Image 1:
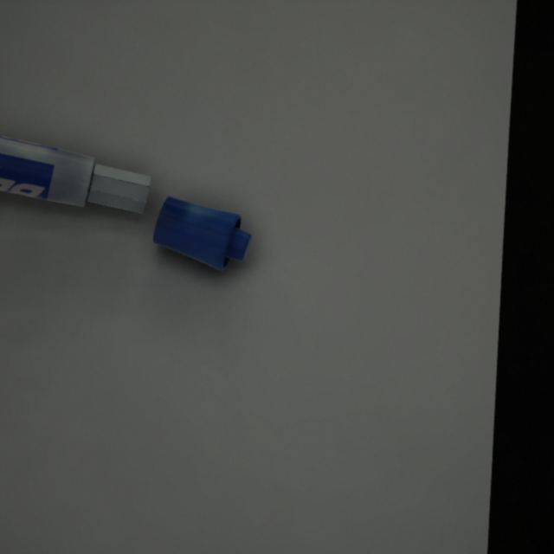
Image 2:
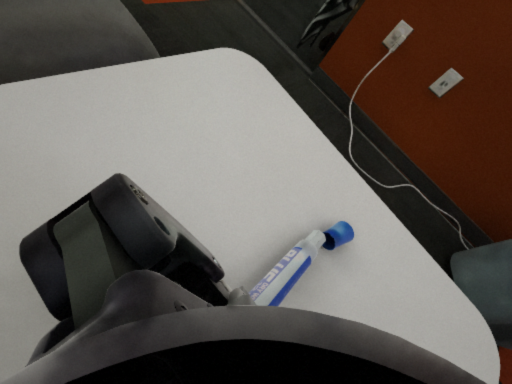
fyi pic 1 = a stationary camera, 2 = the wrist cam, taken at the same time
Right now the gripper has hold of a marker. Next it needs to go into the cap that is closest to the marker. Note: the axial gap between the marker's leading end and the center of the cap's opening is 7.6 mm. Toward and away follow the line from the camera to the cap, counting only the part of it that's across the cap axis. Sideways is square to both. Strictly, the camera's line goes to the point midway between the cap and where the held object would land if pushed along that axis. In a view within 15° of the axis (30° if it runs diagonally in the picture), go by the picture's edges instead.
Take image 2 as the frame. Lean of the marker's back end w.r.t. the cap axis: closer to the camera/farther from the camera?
closer
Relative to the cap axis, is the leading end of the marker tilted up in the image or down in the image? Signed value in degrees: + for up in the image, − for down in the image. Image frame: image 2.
12
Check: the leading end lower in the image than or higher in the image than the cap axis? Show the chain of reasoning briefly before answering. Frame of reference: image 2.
Leading end at (318, 237), cap at (327, 241)
Gap along the axis ≈ 7.6 mm
Pushed straight in, it lands at (324, 233)
Its miss has a component of 7.9 px up in the image
Scale that way ≈ 1.29 px/mm
Offset = 7.9 / 1.29 = 6.1 mm
Final answer: higher
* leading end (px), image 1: (146, 194)
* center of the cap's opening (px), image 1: (161, 219)
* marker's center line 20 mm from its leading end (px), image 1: (85, 181)
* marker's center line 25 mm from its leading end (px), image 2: (303, 253)
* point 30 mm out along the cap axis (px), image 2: (301, 255)
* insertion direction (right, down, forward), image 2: [0.78, -0.25, 0.57]
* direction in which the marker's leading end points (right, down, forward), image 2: [0.59, -0.35, 0.73]
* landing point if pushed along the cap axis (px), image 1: (168, 202)
